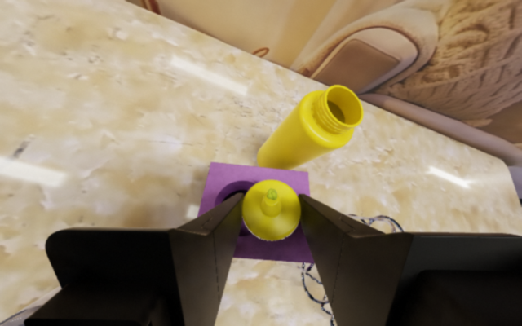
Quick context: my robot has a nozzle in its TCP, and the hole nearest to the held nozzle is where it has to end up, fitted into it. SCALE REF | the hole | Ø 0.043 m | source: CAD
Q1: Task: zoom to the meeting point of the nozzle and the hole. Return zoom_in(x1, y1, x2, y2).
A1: zoom_in(190, 150, 360, 320)
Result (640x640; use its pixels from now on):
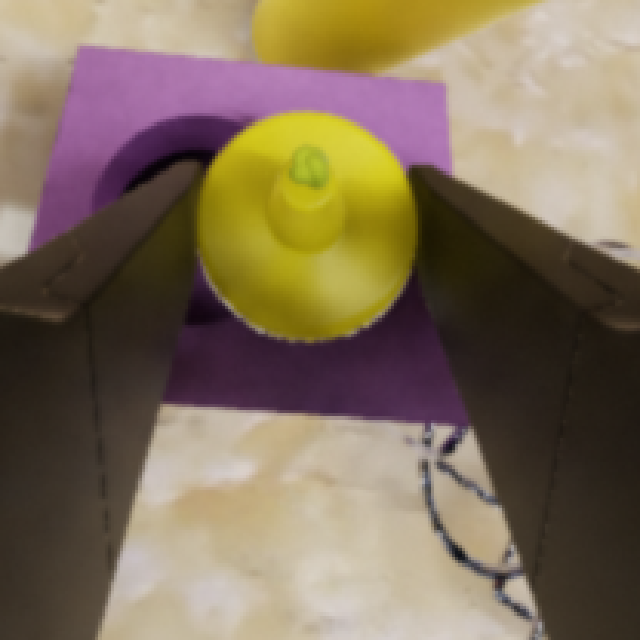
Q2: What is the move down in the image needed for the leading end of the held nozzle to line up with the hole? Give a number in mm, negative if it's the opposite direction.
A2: -5.4
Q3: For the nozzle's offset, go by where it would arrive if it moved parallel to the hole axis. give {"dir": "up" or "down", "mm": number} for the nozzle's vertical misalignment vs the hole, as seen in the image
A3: {"dir": "down", "mm": 5.4}
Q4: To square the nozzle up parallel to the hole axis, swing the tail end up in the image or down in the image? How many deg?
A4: up, 1°
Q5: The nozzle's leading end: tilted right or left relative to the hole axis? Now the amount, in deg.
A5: right, 8°
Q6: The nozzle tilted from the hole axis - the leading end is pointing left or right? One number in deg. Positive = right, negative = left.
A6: 8
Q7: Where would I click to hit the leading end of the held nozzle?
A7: (305,229)
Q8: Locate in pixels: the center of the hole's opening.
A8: (196,211)
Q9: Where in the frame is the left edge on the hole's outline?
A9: (90,209)
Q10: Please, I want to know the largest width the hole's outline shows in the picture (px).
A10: 213 px
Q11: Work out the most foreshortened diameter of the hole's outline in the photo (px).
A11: 205 px
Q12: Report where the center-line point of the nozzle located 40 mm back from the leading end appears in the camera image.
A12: (308,175)
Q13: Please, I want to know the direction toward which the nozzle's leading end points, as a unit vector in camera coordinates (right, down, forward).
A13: [0.05, 0.45, 0.89]
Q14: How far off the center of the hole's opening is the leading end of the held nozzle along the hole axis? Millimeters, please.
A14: Hard to tell from nearly end-on: roughly 2 to 16 mm. A look from the side would help.
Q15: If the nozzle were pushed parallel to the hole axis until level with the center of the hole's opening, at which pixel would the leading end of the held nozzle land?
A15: (297,239)
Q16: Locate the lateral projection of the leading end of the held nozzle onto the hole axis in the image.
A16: (195,199)
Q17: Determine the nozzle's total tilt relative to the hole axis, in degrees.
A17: 9°
